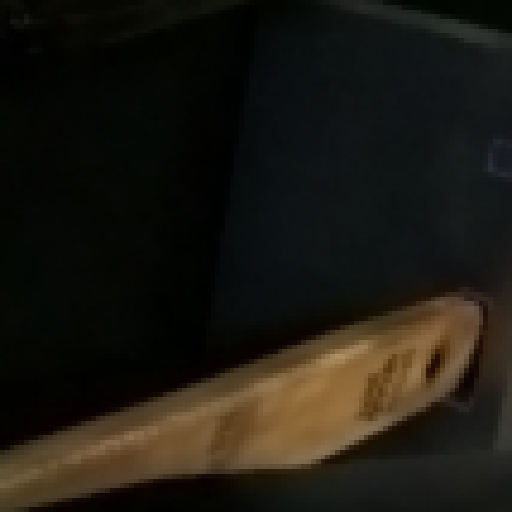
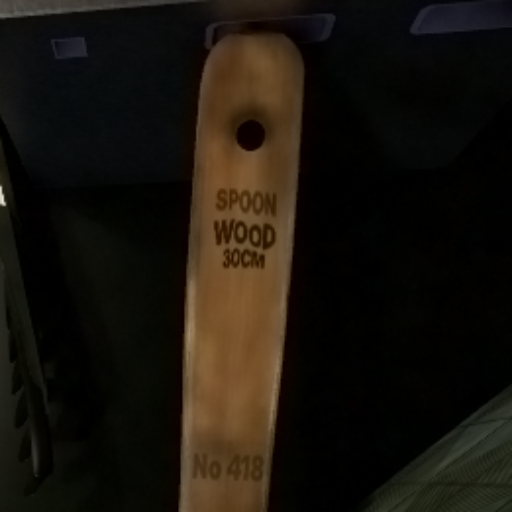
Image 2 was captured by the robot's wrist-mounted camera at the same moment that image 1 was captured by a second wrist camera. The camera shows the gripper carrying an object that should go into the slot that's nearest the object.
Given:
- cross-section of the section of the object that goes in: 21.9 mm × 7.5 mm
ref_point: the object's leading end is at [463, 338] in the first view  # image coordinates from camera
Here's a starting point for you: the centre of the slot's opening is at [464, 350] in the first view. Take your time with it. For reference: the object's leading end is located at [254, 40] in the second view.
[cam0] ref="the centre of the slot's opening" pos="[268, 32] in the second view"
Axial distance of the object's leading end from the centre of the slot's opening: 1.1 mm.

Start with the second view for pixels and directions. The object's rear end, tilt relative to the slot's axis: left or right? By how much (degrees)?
0°
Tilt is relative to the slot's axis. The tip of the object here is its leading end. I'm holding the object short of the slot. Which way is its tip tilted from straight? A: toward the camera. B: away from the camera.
B
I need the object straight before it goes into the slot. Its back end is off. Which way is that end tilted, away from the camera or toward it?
Toward the camera.
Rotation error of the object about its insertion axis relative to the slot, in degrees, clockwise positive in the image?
+6
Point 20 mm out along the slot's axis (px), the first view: [404, 364]
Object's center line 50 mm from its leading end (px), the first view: [341, 390]
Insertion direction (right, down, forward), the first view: [0.55, -0.04, 0.84]
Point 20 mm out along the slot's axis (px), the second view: [260, 143]
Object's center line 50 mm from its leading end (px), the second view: [237, 284]
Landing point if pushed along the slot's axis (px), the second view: [254, 34]
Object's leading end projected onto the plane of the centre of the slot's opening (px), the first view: [466, 337]
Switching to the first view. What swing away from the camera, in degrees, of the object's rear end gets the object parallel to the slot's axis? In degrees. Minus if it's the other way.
11
